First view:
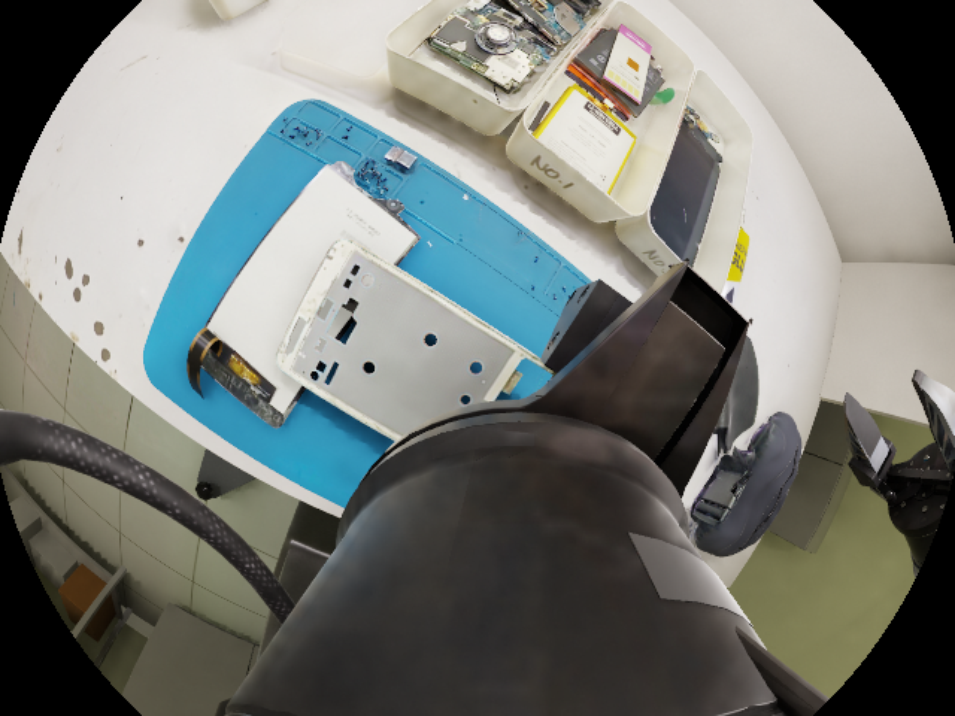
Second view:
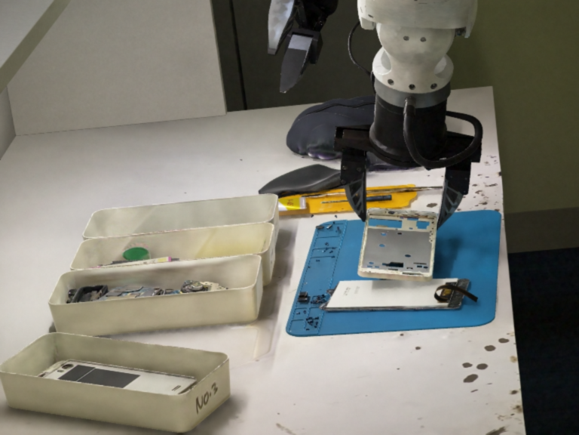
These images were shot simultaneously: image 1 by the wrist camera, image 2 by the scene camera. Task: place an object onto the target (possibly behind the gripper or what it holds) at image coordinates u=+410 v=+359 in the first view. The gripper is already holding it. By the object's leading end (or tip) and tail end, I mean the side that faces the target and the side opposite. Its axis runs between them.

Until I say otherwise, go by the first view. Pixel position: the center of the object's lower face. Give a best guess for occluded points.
[429, 377]
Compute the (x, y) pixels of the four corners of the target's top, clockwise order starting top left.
[301, 89], [663, 347], [521, 572], [135, 372]
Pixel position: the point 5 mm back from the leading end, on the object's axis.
[429, 380]
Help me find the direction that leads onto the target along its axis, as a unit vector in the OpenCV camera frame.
[-0.26, -0.13, 0.96]
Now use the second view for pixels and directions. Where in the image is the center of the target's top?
[399, 268]
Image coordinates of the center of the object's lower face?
[398, 245]
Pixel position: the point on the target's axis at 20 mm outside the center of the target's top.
[397, 250]
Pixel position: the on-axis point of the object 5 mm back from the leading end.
[399, 241]
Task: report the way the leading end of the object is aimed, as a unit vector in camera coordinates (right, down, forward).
[-0.03, 0.90, 0.44]
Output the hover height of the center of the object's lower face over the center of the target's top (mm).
20.7 mm
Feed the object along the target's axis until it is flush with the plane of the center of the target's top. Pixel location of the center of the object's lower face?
[400, 264]
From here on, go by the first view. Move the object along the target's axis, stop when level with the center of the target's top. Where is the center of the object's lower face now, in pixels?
[425, 370]
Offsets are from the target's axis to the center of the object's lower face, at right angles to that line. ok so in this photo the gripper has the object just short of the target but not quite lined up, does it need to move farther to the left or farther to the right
farther to the left
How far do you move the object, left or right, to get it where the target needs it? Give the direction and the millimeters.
8.2 mm left
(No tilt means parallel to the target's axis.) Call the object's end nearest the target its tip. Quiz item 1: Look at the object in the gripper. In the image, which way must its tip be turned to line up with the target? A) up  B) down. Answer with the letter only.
B
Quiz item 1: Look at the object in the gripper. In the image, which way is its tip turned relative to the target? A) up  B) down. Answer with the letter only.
A
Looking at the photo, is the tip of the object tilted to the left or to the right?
To the right.
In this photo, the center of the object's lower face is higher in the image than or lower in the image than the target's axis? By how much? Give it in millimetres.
lower, 6.6 mm
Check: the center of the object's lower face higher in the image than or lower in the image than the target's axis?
lower
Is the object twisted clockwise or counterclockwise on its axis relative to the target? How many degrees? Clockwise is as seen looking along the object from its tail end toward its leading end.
counterclockwise, 0.8 deg
